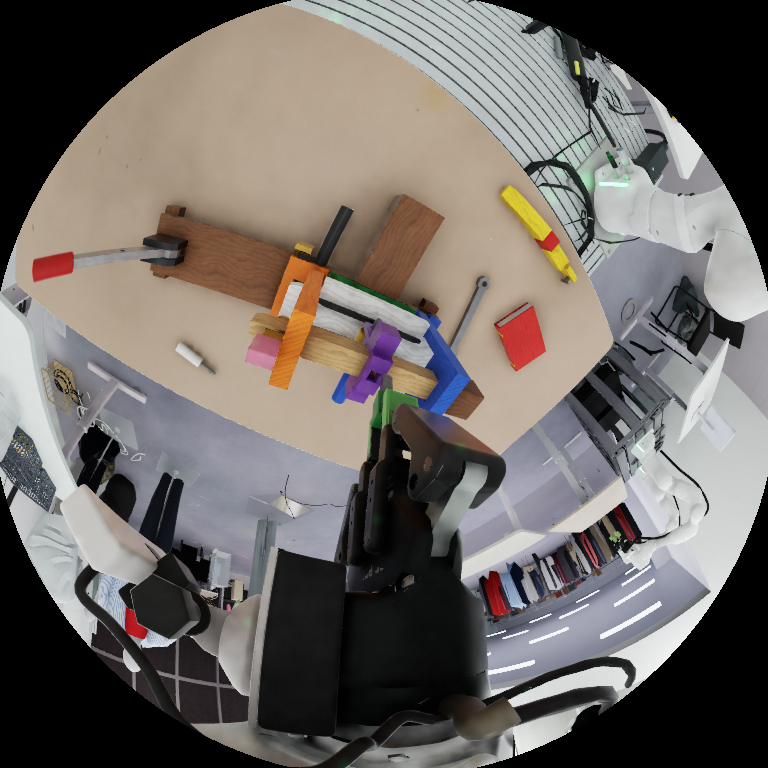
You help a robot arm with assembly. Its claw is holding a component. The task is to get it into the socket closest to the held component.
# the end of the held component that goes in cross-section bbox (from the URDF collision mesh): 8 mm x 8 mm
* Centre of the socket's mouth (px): [373, 376]
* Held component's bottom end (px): [386, 376]
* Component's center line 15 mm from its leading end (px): [386, 388]
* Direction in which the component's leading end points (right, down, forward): [0.01, -0.61, 0.80]
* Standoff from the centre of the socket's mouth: 3.6 mm
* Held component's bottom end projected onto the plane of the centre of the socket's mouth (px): [385, 374]
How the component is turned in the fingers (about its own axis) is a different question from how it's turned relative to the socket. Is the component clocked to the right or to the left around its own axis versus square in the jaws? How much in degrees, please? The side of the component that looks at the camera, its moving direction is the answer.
Can't tell exactly from this view: somewhere between 21° left and 9° right. I'd look again from closer, or from another side.
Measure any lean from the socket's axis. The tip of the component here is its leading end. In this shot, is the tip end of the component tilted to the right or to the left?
It's tilted to the right.
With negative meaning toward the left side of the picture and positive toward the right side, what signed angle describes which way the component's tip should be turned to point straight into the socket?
-9°
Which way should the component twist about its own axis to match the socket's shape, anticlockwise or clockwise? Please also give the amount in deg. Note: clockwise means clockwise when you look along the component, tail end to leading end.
Hard to tell from this view: somewhere between 35° clockwise and 5° clockwise. I'd look again from closer, or from another side.
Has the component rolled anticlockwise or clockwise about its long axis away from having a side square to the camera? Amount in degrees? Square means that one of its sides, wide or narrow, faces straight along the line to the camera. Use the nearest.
Unclear from this view: probably between 40° clockwise and 10° clockwise. I'd look again from closer, or from another side.
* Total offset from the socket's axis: 10.0 mm
